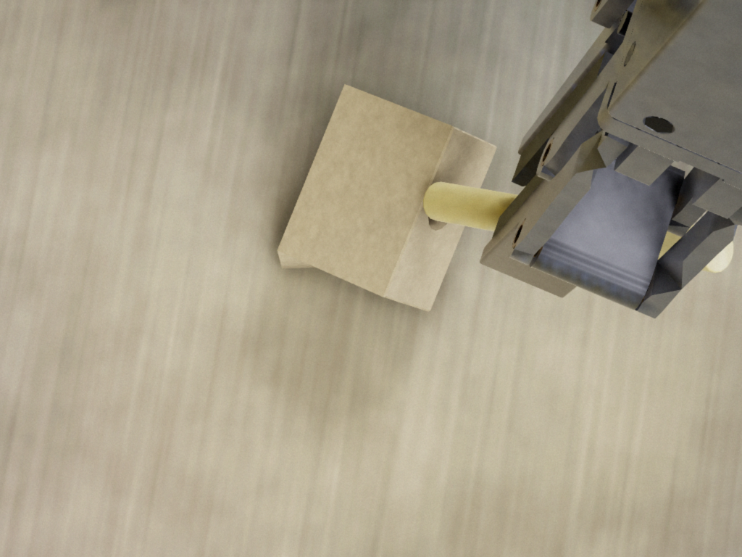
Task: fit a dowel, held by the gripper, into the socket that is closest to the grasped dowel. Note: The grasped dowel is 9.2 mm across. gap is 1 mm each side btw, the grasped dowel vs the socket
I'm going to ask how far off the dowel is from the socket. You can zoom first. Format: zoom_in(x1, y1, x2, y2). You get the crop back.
zoom_in(350, 90, 530, 270)
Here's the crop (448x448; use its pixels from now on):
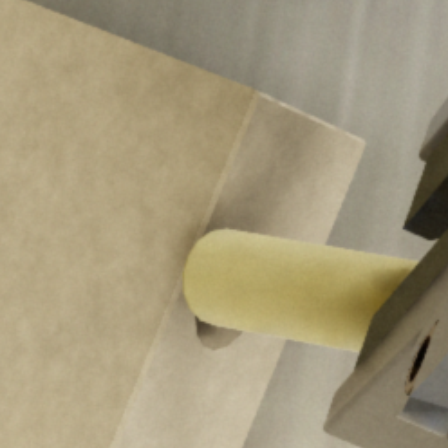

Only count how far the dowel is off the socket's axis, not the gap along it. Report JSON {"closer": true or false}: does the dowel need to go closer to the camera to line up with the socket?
{"closer": false}

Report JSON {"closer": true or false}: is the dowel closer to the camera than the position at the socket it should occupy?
{"closer": true}
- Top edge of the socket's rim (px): (252, 241)
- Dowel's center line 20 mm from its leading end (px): (354, 300)
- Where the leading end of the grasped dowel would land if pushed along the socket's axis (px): (195, 267)
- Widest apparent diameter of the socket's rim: 115 px
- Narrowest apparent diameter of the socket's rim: 58 px
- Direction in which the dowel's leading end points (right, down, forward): [-0.62, -0.14, 0.77]

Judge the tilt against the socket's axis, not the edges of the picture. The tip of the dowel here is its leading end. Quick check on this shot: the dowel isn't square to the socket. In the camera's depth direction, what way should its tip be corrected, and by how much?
Toward the camera, 19.1°

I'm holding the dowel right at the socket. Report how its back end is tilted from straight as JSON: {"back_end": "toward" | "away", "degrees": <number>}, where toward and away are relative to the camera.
{"back_end": "toward", "degrees": 19.1}
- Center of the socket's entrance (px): (230, 295)
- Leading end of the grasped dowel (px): (217, 276)

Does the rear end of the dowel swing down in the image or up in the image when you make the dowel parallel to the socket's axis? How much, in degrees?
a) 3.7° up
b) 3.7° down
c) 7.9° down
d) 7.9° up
c

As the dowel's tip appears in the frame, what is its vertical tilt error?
Tip tilted down
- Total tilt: 20.6°
